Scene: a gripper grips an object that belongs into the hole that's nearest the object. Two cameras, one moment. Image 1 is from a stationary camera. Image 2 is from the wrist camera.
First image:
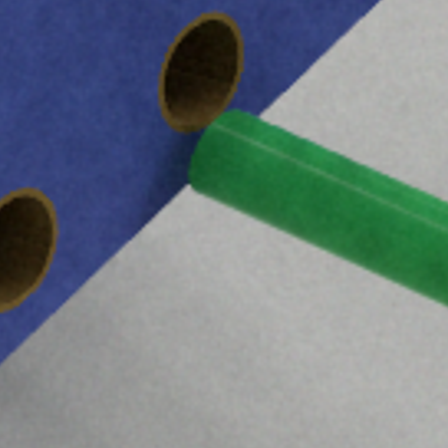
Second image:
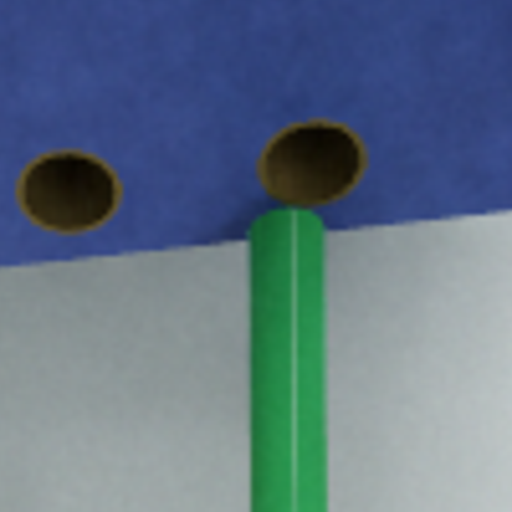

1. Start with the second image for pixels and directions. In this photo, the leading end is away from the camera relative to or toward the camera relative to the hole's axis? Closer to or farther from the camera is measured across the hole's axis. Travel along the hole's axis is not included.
away

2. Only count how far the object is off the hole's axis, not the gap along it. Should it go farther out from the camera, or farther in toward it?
Farther in toward the camera, 6 mm.

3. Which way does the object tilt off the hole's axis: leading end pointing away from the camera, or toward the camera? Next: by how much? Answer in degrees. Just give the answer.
toward, 10.6°

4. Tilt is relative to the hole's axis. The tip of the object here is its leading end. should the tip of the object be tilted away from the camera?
yes

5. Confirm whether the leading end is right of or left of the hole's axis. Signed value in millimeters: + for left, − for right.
3

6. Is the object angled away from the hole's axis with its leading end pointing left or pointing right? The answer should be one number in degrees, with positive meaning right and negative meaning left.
1.5
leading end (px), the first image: [219, 152]
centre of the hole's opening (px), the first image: [201, 72]
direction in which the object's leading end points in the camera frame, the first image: [-0.71, -0.34, 0.61]
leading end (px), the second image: [286, 233]
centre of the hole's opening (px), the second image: [311, 164]
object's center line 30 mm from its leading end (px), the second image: [284, 483]
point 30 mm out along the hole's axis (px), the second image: [316, 385]
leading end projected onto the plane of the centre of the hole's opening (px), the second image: [286, 216]
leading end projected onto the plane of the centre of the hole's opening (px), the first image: [197, 145]

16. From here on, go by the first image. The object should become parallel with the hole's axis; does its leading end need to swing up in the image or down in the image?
down

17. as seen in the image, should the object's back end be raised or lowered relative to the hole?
it should be raised.
